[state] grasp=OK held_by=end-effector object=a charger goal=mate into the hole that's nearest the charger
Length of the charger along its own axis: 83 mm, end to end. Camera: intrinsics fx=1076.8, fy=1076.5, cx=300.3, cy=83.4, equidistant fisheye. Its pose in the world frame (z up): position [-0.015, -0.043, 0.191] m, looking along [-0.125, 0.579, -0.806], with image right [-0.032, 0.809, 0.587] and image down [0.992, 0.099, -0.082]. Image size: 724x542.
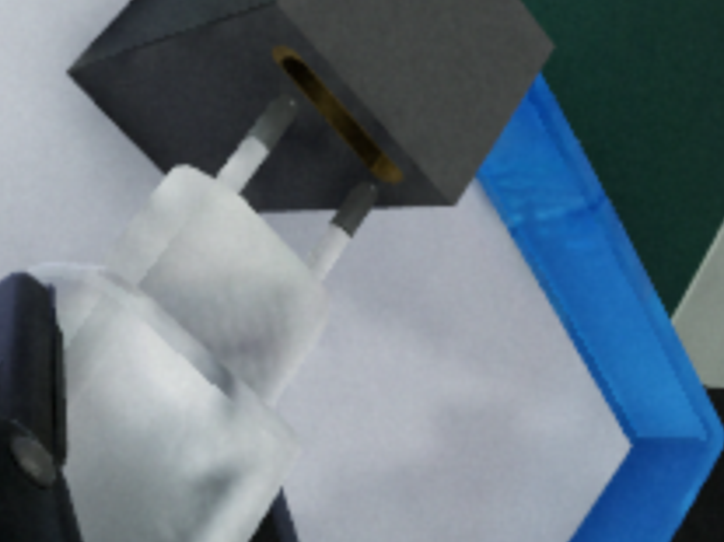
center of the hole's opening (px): (339, 117)
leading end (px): (332, 142)
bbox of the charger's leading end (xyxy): [276, 88, 385, 192]
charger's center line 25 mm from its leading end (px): (237, 276)
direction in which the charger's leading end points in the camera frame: [0.53, -0.70, 0.48]
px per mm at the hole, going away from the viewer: 3.3

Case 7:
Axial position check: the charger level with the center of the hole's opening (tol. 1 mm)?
yes
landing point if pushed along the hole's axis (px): (334, 139)

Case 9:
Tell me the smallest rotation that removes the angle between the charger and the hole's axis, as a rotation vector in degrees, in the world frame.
[1, 1, -1]

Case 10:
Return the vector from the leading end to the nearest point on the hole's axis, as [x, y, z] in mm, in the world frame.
[-2.7, -3.3, 5.3]

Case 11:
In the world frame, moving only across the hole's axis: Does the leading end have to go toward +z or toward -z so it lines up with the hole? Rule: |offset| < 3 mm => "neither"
+z

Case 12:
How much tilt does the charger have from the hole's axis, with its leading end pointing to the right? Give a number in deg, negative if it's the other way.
-1.0

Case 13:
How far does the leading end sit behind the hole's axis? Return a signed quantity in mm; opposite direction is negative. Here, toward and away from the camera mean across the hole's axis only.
6.6

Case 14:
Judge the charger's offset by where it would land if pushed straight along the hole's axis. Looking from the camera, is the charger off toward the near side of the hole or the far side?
Far side

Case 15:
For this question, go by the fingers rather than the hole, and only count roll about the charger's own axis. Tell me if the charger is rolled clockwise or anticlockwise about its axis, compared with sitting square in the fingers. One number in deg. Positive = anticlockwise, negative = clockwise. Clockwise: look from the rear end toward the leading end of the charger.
3.2

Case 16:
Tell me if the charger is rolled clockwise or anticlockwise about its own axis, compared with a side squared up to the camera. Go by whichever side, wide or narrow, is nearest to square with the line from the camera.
clockwise
